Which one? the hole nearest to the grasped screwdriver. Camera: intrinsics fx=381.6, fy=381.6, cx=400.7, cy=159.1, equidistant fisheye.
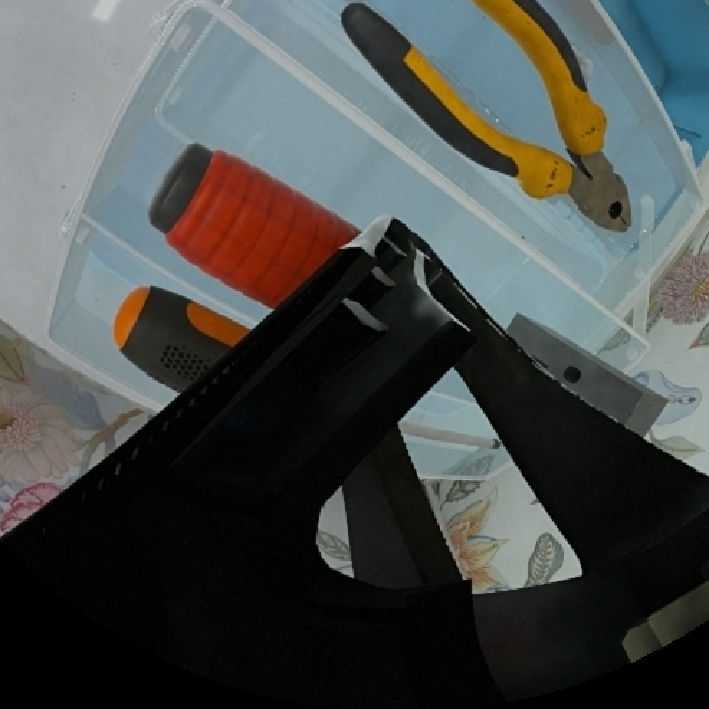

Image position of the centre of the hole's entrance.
x=572, y=374
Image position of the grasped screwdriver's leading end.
x=544, y=364
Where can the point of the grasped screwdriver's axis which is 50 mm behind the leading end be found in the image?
x=469, y=337
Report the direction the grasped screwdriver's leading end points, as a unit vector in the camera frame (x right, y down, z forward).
[0.65, 0.54, 0.53]
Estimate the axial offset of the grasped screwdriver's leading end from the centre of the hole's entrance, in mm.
4.7 mm
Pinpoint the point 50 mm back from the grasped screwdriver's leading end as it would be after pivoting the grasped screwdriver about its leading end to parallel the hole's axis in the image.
x=445, y=325
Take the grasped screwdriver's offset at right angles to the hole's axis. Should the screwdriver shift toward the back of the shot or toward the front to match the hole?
Toward the front
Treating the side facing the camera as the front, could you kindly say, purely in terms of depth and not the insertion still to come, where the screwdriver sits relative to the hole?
Behind it
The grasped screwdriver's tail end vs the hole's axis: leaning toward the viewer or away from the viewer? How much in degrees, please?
toward, 10.7°
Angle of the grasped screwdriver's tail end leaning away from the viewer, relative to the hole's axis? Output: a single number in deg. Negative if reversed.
-10.7
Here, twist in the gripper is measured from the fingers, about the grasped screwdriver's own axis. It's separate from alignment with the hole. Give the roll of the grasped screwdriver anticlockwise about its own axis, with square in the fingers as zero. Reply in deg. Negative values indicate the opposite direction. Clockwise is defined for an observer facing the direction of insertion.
17.6
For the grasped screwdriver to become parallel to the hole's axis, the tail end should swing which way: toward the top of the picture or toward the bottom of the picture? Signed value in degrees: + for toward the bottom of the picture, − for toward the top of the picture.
-0.4
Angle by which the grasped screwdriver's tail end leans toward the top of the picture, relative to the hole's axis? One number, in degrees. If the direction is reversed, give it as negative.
-0.4
